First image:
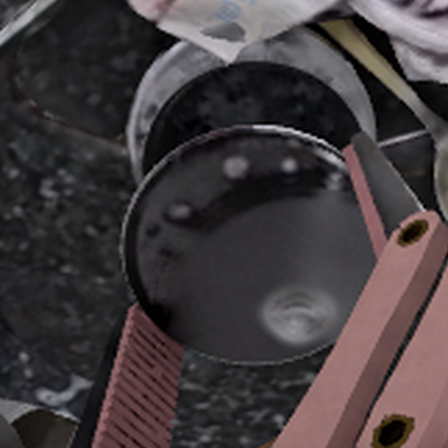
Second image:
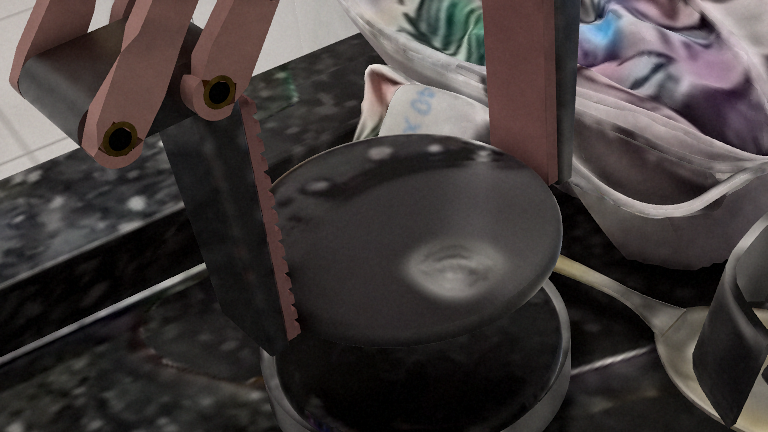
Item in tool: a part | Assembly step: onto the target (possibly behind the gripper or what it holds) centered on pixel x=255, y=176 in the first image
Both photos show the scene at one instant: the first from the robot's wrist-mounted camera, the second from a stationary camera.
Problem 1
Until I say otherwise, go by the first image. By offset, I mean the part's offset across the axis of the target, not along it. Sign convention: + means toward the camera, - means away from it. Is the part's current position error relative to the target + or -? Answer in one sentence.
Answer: The error is -.

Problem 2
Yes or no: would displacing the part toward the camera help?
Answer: Yes
